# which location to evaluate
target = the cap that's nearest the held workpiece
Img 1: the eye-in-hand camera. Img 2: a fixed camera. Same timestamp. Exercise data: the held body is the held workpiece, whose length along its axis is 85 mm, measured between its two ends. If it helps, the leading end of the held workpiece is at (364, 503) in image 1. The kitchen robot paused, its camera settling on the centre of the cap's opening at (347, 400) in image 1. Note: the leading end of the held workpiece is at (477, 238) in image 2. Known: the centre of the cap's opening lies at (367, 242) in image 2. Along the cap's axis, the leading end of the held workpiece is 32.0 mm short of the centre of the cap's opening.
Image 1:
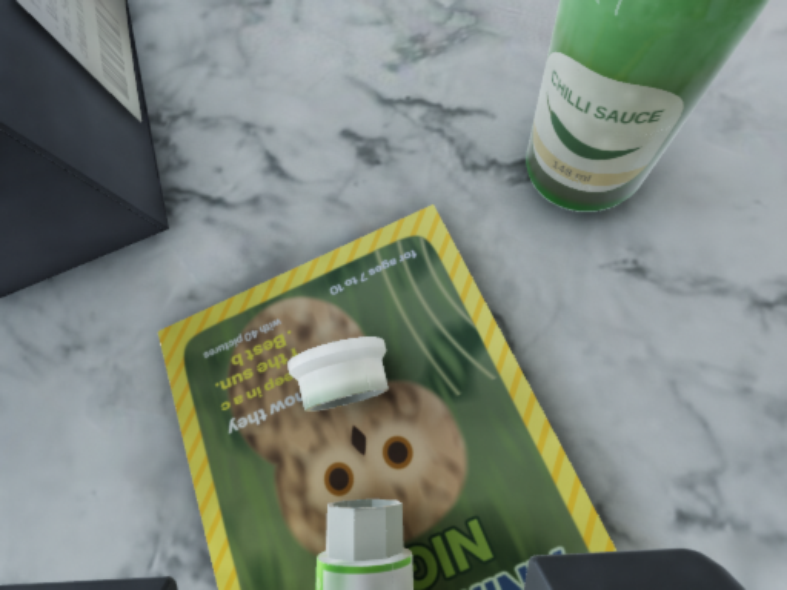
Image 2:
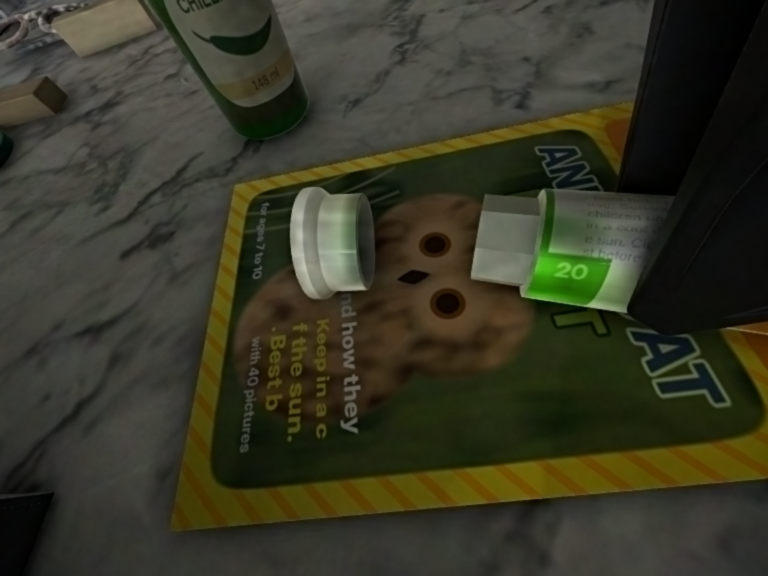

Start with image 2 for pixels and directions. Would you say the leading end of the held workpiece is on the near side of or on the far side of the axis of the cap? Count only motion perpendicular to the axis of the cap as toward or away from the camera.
Near side
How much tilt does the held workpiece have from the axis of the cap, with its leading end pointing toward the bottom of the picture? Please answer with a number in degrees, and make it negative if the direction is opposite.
-9
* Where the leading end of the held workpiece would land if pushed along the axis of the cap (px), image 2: (365, 243)
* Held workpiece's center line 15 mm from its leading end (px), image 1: (364, 557)
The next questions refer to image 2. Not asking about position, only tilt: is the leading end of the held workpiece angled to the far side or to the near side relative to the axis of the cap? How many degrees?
10 degrees to the far side
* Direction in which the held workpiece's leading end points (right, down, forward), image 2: [-0.94, -0.16, 0.29]
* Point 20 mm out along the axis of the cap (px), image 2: (433, 240)
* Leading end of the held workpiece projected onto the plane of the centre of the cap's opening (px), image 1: (341, 401)
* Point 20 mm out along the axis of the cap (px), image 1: (361, 461)
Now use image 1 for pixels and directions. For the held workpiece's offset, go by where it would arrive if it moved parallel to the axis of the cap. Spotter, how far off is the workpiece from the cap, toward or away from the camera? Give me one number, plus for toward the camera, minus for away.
+1 mm
